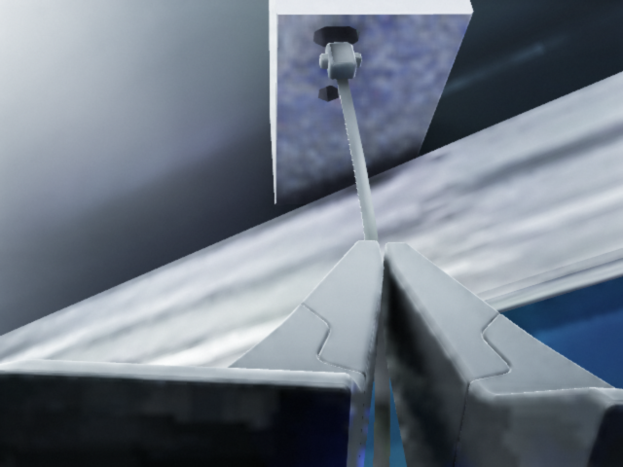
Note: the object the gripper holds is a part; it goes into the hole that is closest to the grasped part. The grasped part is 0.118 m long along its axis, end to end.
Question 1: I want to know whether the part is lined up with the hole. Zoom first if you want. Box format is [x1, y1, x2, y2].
[260, 0, 460, 200]
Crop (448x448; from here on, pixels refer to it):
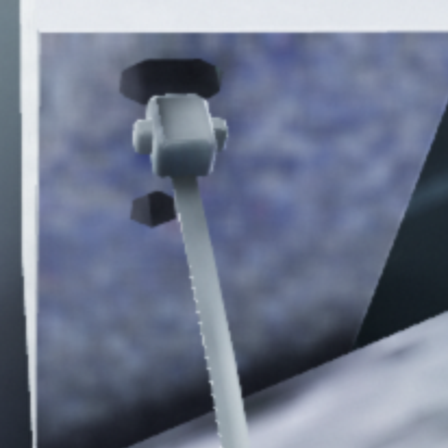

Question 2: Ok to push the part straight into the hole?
Not yet. Tilt the part's tail end 4° to the far side, pivoting on its leading end. Move the part 1.5 mm to the far side. Then slide it straight in.
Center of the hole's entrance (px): (170, 83)
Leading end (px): (174, 108)
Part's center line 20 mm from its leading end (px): (191, 228)
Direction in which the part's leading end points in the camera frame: [-0.07, -0.85, 0.53]
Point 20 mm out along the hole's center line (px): (188, 206)
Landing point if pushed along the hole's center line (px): (169, 73)
